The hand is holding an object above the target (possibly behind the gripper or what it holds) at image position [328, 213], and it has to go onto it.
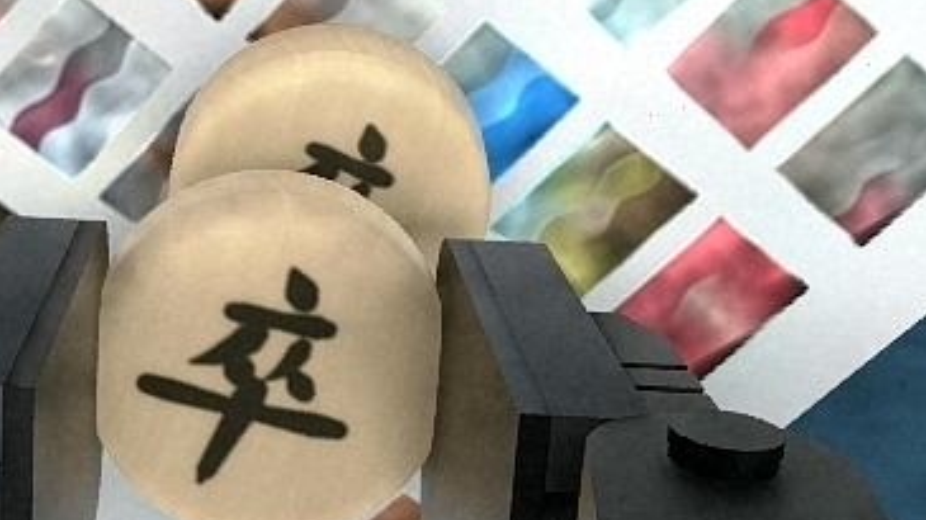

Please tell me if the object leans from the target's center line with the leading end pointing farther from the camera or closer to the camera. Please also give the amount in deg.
Farther, 10°
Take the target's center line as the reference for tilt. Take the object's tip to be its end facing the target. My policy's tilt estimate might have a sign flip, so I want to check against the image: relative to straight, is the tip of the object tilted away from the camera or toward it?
The tip is tilted away from the camera.
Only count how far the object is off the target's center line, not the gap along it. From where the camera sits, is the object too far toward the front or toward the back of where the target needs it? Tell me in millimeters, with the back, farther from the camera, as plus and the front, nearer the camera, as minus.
+4.4 mm
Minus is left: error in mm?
-4.3 mm
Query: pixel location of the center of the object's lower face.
(267, 331)
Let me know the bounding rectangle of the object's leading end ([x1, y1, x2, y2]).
[96, 165, 440, 489]
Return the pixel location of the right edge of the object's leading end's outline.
(440, 337)
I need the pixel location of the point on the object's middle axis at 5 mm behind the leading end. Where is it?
(267, 355)
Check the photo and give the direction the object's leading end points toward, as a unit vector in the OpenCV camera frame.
[0.04, -0.28, 0.96]
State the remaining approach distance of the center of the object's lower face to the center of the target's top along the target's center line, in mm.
11.4 mm
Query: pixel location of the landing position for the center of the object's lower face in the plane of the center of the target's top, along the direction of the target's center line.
(272, 260)
